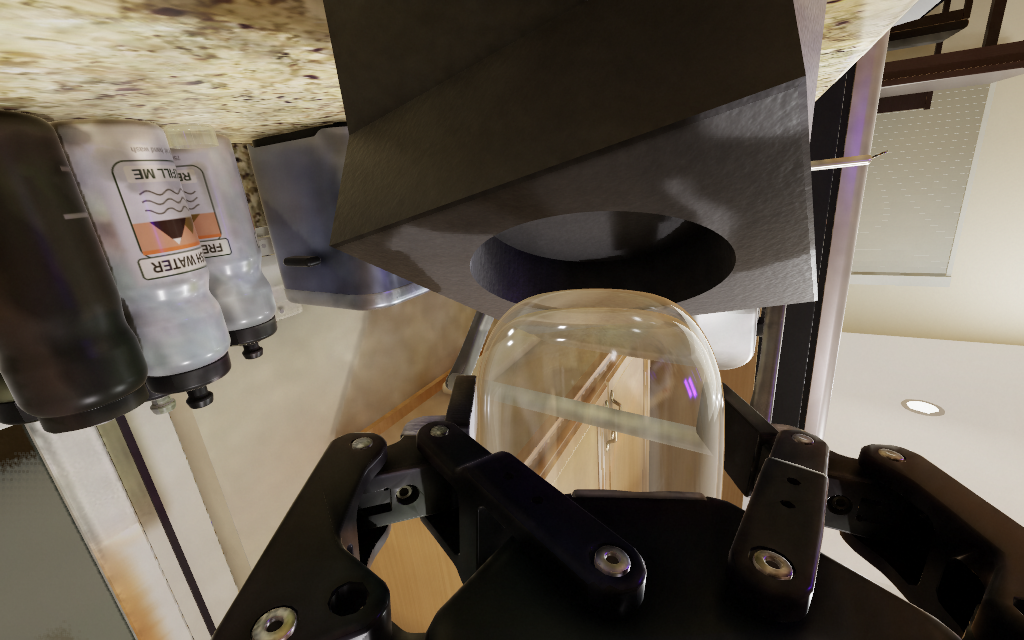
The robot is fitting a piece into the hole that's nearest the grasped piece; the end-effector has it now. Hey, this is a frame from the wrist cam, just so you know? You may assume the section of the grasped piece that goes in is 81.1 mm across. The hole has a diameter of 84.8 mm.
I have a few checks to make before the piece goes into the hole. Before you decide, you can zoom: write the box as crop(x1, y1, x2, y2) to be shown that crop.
crop(420, 160, 880, 620)
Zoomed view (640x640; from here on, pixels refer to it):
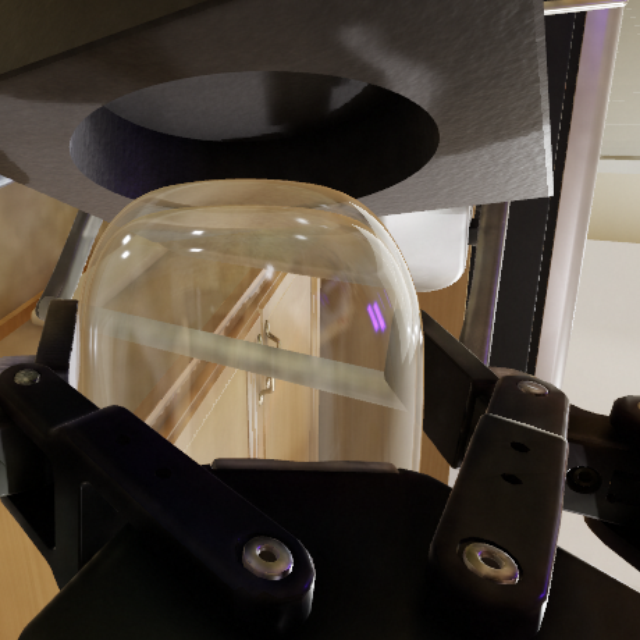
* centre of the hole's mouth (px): [244, 161]
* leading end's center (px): [241, 195]
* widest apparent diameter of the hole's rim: 368 px
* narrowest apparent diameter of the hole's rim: 141 px
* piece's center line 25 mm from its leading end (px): [241, 292]
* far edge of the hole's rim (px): [244, 213]
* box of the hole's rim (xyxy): [70, 71, 438, 213]
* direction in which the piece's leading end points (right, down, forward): [0.03, -0.99, 0.14]
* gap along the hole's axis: 4.2 mm
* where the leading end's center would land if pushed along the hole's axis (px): [241, 180]
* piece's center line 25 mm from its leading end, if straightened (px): [241, 290]

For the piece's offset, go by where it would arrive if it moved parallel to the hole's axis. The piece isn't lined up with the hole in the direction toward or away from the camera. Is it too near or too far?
Too far

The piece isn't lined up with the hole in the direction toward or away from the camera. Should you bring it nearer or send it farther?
Nearer

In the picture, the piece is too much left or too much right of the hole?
Too much left

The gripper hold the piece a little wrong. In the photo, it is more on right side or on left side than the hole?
Left side

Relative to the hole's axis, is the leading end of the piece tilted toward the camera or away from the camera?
toward

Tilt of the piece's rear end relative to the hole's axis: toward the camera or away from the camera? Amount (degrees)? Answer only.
away, 8.4°
